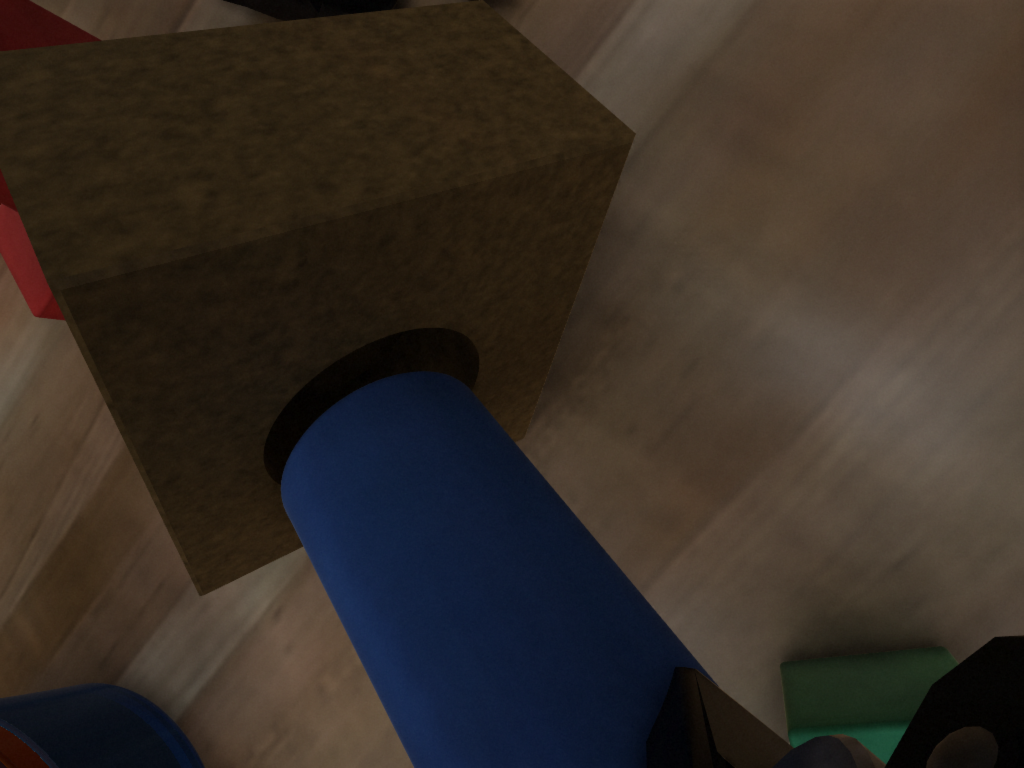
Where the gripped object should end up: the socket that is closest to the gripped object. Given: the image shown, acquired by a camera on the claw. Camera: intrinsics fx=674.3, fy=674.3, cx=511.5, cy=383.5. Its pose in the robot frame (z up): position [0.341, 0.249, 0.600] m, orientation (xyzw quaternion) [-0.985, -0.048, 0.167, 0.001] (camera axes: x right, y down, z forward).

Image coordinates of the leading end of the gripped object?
(384, 453)
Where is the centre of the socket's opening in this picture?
(379, 414)
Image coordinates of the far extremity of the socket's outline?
(406, 457)
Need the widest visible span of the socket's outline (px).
243 px
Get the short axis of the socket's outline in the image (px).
118 px
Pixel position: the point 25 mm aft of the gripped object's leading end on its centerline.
(454, 559)
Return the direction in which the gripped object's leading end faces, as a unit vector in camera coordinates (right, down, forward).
[-0.55, -0.61, 0.57]
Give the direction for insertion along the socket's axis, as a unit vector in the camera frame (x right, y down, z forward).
[-0.56, -0.71, 0.42]
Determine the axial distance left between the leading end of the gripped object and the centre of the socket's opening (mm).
7.2 mm
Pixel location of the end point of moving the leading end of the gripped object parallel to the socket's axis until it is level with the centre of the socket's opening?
(365, 423)
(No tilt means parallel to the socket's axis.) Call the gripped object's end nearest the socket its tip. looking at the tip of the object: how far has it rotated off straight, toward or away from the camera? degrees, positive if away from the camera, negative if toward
+10°
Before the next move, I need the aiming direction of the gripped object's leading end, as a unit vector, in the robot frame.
[-0.76, 0.55, -0.34]
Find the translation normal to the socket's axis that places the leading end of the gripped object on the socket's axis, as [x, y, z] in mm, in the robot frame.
[2.0, 1.8, -1.3]
